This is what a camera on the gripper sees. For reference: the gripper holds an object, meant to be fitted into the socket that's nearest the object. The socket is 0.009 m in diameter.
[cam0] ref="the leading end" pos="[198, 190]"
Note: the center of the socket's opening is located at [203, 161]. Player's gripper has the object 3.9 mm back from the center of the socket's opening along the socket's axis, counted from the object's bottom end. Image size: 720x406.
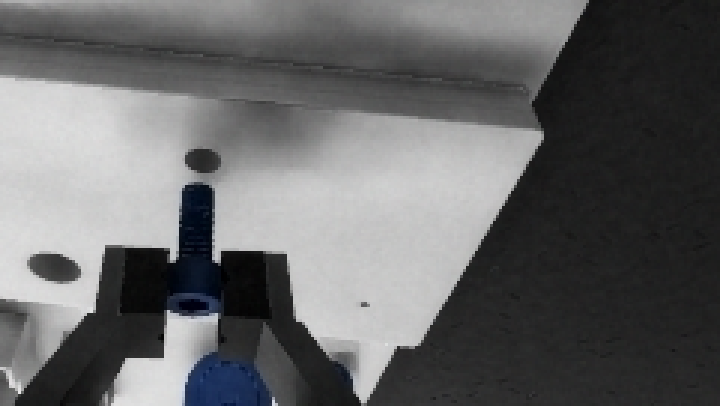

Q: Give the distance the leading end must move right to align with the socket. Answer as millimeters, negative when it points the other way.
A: 0.3
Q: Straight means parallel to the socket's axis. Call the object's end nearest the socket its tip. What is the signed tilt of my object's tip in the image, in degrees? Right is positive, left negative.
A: -4°
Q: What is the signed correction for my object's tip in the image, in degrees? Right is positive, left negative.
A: 4°
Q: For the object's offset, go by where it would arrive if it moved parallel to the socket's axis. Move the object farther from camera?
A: No
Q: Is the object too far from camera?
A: Yes
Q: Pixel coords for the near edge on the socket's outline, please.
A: [204, 149]
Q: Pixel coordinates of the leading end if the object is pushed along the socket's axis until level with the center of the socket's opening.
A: [199, 178]
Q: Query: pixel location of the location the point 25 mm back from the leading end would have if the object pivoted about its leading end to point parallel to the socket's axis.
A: [186, 285]
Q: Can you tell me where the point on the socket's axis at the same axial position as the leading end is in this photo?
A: [201, 174]
